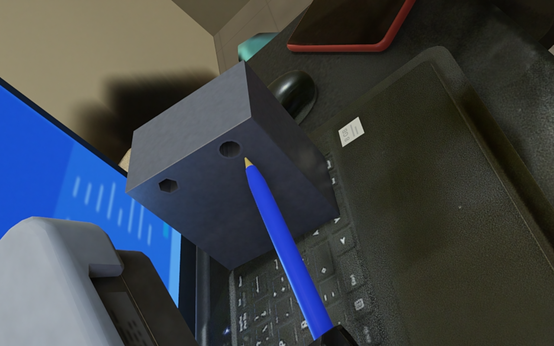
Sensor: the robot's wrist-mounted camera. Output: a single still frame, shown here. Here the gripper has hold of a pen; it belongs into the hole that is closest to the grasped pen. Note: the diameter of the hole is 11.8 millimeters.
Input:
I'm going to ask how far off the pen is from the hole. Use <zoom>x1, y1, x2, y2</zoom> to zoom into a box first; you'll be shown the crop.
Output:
<zoom>200, 120, 300, 220</zoom>
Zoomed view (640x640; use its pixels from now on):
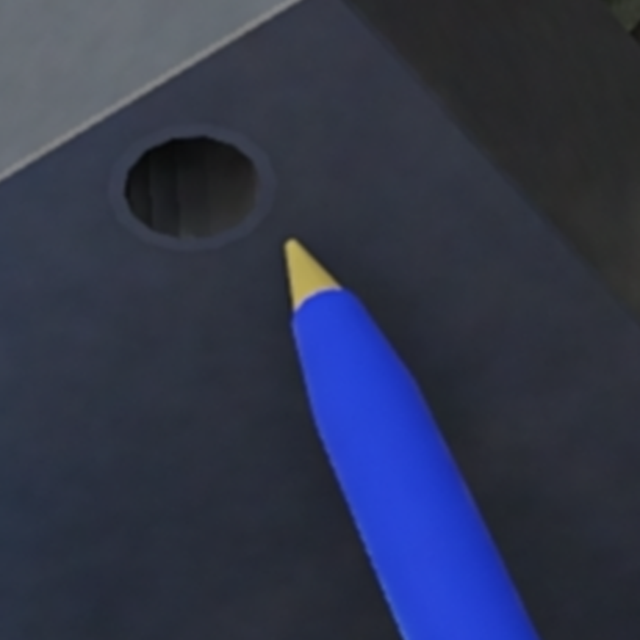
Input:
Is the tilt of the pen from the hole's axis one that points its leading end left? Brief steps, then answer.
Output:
Leading end at (291, 244)
30 mm back along its center line: (393, 472)
If it were straight, that would be at (318, 501)
The difference has a component of 76.2 px right
At about 12.99 px/mm, that's 76.2 / 12.99 = 5.9 mm
Its back end leans asin(5.9 / 30) = 11° that way, so its leading end points left
Answer: Yes
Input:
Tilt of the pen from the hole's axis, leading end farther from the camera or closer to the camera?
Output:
Farther
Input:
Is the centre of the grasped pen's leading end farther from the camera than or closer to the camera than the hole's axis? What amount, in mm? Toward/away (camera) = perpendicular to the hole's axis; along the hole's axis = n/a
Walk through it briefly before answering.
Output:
Leading end at (291, 244), hole at (192, 188)
Gap along the axis ≈ 10.3 mm
Pushed straight in, it lands at (283, 166)
Its miss has a component of 14.6 px closer to the camera
Scale that way ≈ 8.81 px/mm
Offset = 14.6 / 8.81 = 1.7 mm
Answer: Closer, 1.7 mm
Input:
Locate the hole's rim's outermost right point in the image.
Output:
(261, 182)
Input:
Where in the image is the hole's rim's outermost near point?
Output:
(187, 135)
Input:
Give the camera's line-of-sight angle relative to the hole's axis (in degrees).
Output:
41°
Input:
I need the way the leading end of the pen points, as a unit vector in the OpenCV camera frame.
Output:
[-0.30, -0.61, 0.73]
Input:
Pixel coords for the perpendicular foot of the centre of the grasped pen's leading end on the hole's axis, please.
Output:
(198, 267)
